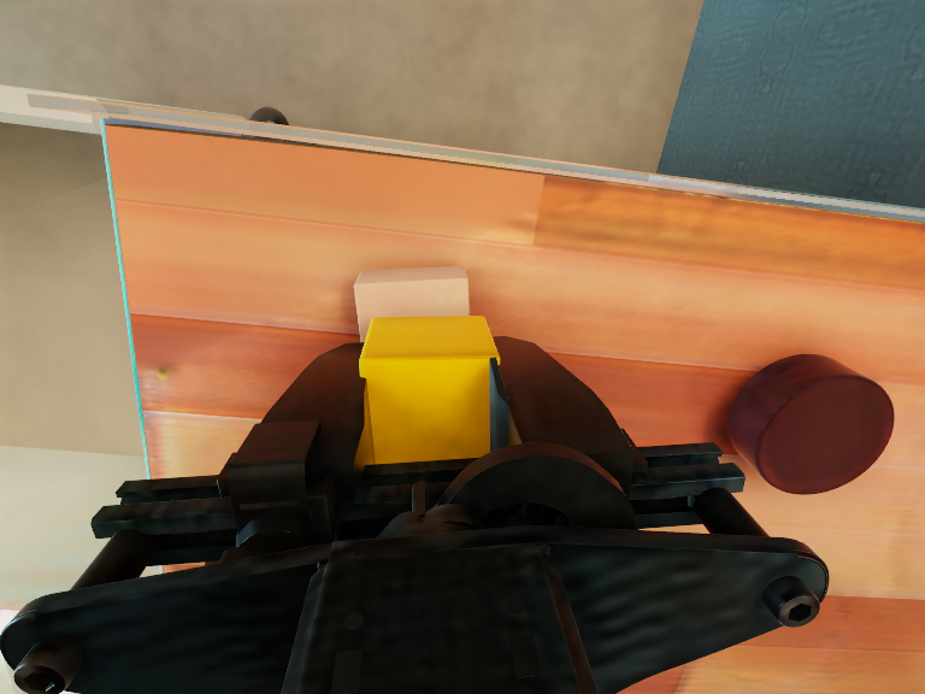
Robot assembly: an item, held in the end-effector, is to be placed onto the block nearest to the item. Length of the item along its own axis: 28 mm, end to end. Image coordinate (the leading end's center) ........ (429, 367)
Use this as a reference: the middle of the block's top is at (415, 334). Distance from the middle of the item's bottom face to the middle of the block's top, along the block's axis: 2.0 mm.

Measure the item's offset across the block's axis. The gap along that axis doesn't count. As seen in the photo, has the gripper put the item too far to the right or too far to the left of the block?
It has put it too far to the right.

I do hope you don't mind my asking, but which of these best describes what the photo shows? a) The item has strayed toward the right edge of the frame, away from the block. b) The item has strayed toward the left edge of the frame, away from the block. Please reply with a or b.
a

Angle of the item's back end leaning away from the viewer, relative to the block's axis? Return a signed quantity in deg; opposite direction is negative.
-1

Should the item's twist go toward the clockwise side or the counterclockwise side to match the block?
counterclockwise

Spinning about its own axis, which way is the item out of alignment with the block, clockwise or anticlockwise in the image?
It's out clockwise.
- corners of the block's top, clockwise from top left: (352, 283), (468, 277), (472, 381), (365, 388)
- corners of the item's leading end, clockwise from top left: (371, 316), (484, 314), (482, 413), (377, 416)
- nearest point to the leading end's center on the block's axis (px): (415, 337)

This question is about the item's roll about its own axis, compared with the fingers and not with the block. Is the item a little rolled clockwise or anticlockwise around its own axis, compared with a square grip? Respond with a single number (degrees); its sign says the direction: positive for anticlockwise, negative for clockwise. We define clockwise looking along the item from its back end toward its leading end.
-2
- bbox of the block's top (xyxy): [352, 277, 472, 388]

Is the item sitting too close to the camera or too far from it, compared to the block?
Too far

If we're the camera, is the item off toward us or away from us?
away from us
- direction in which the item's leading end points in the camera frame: [-0.07, -0.36, 0.93]
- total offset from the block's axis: 9 mm
